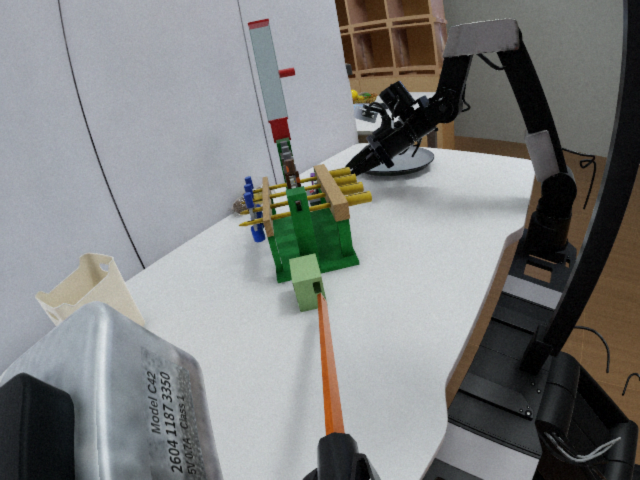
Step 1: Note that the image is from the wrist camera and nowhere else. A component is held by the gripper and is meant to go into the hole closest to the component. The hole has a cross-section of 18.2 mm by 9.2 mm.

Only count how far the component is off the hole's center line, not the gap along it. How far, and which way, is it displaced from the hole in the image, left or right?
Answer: 3.3 mm right
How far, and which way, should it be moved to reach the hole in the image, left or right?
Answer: 3.3 mm left
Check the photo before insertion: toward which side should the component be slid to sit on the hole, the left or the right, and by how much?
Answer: The left, 3.3 mm
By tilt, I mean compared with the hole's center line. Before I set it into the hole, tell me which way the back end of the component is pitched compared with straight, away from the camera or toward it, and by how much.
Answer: Toward the camera by 21°
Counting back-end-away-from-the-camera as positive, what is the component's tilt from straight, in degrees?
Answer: -21 degrees
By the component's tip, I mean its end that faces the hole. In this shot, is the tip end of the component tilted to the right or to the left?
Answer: It's tilted to the right.
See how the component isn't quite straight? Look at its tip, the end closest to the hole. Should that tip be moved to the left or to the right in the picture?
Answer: Left
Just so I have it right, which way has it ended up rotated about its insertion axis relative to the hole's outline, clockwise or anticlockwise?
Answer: Anticlockwise
